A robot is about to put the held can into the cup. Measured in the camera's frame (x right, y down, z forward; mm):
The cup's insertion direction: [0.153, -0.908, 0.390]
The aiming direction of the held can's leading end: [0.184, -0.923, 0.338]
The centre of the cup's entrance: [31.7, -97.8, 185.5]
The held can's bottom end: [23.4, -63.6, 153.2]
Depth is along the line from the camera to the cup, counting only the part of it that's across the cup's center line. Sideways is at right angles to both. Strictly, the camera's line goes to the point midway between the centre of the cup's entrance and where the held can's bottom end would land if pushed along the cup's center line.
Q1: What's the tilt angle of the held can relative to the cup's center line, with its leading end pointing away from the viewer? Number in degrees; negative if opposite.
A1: -3
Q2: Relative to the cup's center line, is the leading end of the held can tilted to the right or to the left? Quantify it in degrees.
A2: 2° right
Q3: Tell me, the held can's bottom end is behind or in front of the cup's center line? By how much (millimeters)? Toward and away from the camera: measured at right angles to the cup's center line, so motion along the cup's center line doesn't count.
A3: 16.2 mm in front
